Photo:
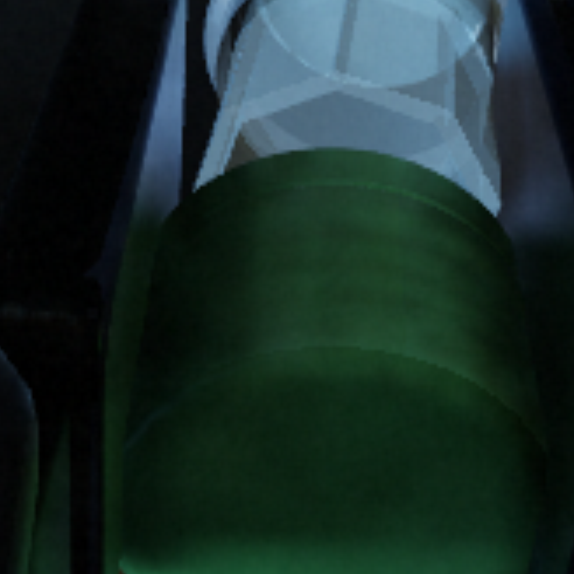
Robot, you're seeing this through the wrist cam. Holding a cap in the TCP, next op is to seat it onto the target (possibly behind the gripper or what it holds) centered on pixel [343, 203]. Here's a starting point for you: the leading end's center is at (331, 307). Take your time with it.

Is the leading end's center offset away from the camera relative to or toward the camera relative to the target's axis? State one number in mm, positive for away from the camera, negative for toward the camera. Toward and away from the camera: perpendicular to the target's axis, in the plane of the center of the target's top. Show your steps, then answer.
Leading end at (331, 307), target at (343, 203)
Gap along the axis ≈ 3.8 mm
Pushed straight on, it lands at (336, 269)
Its miss has a component of 66.0 px away from the camera
Scale that way ≈ 11.53 px/mm
Offset = 66.0 / 11.53 = 5.7 mm
Answer: 5.7
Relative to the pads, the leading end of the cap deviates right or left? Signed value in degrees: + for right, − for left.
0
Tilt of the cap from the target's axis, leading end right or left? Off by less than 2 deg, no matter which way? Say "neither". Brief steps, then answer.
Leading end at (331, 307)
10 mm back along its center line: (330, 424)
If it were straight, that would be at (313, 425)
The difference has a component of 16.5 px right
At about 16.9 px/mm, that's 16.5 / 16.9 = 1.0 mm
Its tail end leans asin(1.0 / 10) = 6° that way, so its leading end points left
Answer: Left
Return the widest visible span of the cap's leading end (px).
390 px
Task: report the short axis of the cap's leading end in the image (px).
300 px
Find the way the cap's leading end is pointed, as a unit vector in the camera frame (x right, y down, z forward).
[0.00, -0.45, 0.89]
